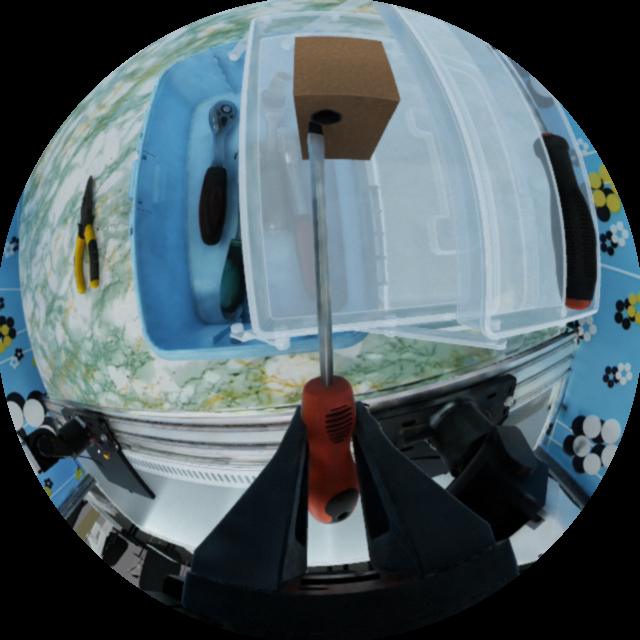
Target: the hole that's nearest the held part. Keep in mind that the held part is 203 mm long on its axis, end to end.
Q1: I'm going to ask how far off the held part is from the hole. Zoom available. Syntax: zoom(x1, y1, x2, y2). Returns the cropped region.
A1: zoom(270, 90, 370, 190)
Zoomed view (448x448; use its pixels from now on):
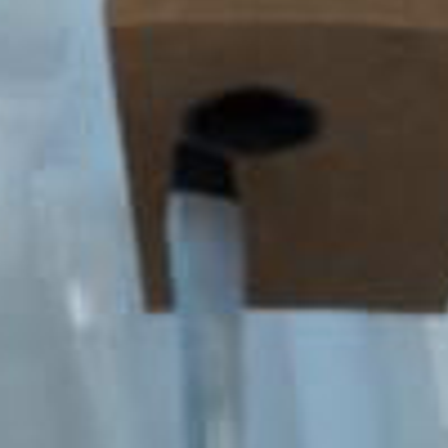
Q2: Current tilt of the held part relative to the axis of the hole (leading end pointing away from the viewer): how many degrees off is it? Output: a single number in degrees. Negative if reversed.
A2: -0.8
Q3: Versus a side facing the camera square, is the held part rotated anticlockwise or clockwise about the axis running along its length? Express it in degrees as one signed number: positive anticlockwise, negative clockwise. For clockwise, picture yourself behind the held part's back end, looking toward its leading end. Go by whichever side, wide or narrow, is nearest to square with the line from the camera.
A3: -25.8
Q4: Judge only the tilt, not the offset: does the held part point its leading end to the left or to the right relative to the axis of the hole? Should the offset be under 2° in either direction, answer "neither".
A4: neither
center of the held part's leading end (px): [201, 149]
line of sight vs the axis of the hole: 50.8°
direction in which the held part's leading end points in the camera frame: [-0.04, -0.97, -0.23]
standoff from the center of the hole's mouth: 2.7 mm
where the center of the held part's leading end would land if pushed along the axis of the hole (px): [200, 127]
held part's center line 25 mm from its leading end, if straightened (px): [210, 391]
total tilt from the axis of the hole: 0.9°
